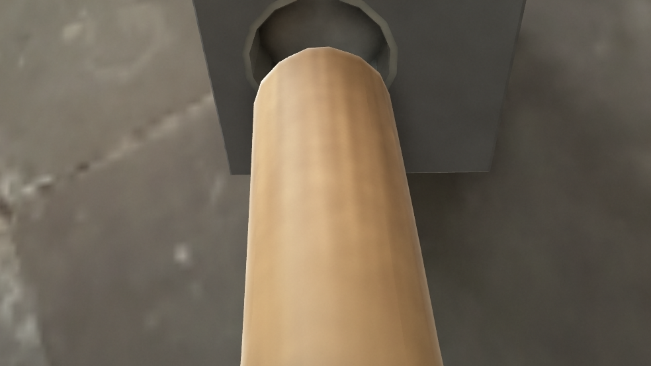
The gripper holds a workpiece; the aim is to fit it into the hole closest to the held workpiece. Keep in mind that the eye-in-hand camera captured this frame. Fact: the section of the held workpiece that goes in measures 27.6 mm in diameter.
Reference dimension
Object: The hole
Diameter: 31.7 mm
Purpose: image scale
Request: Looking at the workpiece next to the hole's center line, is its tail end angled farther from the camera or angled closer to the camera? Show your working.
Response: Leading end at [320, 93]
50 mm back along its center line: [342, 270]
If it were straight, that would be at [308, 286]
The difference has a component of 15.6 px closer to the camera
At about 3.94 px/mm, that's 15.6 / 3.94 = 4.0 mm
Its tail end leans asin(4.0 / 50) = 5° that way, so its leading end points farther from the camera
Final answer: Closer
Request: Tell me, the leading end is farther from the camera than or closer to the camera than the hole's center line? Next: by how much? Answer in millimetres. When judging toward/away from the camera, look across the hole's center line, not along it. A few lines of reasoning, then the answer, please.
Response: Leading end at [320, 93], hole at [319, 63]
Gap along the axis ≈ 11.6 mm
Pushed straight in, it lands at [322, 62]
Its miss has a component of 0.6 px closer to the camera
Scale that way ≈ 3.77 px/mm
Offset = 0.6 / 3.77 = 0.2 mm
Final answer: Closer, 0.2 mm
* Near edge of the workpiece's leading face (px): [323, 43]
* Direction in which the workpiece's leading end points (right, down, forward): [-0.07, -0.66, 0.75]
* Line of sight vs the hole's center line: 33°
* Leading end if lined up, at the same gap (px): [317, 93]
